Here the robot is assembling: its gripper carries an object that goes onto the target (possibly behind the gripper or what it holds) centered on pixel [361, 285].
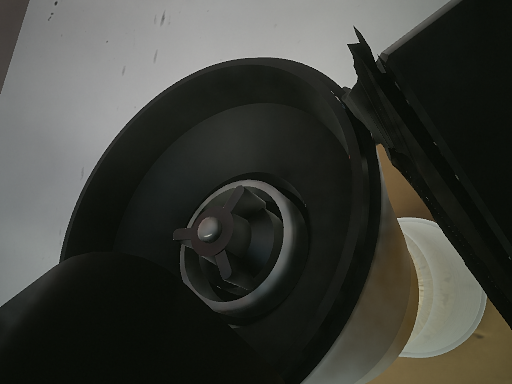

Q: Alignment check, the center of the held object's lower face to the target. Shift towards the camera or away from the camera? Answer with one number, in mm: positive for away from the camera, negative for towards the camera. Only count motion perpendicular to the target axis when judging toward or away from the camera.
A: -3.5

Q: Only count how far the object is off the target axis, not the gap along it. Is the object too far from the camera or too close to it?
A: Too far from the camera, by 3.5 mm.

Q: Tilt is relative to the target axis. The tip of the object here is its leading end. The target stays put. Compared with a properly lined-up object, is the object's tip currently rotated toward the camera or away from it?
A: The tip is rotated 3° toward the camera.

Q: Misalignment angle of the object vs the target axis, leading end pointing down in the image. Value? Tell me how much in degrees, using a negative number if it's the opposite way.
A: 13

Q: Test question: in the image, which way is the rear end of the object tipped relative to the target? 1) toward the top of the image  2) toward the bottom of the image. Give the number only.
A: 1
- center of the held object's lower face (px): (324, 291)
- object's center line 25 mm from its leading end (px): (276, 265)
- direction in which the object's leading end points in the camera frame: [0.53, 0.39, 0.75]
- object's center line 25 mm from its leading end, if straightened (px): (282, 293)
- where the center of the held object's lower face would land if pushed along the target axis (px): (349, 290)
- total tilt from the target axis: 13°
